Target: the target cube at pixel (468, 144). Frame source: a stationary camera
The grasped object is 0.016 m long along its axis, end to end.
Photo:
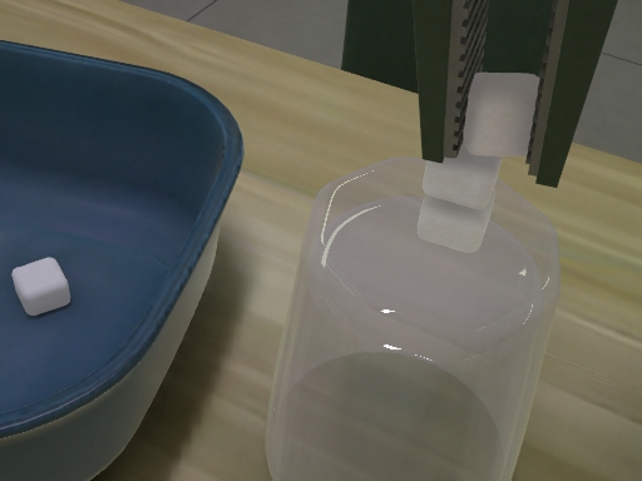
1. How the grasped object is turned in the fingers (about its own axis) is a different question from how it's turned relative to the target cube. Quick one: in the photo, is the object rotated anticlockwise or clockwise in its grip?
It's rotated anticlockwise in its grip.
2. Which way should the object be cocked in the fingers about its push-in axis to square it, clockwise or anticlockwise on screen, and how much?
clockwise, 19°
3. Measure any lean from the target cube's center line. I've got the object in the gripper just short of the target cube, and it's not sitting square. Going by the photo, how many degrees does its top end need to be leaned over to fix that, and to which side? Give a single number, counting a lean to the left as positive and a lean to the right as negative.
-4°
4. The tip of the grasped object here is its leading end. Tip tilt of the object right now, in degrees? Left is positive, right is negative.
-4°
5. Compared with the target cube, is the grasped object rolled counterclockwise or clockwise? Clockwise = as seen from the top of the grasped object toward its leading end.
Counterclockwise
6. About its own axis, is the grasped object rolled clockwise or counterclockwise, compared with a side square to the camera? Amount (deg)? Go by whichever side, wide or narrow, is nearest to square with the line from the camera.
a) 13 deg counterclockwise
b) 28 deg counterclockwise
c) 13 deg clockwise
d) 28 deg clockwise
a
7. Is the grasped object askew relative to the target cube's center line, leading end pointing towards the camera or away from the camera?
Towards
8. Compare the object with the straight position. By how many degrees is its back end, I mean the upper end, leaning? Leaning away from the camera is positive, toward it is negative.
+5°
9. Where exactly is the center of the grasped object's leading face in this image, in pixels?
(497, 146)
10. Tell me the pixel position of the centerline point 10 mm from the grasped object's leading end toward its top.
(503, 107)
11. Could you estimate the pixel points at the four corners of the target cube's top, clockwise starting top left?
(445, 119), (506, 135), (493, 171), (429, 154)
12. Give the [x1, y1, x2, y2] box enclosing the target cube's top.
[429, 119, 506, 171]
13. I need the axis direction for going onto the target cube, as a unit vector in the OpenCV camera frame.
[-0.07, 0.73, 0.68]
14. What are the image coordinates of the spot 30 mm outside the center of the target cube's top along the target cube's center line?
(495, 29)
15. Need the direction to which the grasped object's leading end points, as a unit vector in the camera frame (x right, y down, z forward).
[-0.02, 0.79, 0.61]
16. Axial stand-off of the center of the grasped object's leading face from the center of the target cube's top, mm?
1.9 mm
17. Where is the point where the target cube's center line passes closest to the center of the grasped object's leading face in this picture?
(470, 138)
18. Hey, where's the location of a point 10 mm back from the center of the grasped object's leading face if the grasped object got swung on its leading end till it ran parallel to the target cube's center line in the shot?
(507, 109)
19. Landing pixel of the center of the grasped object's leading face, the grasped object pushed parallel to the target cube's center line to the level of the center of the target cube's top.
(495, 152)
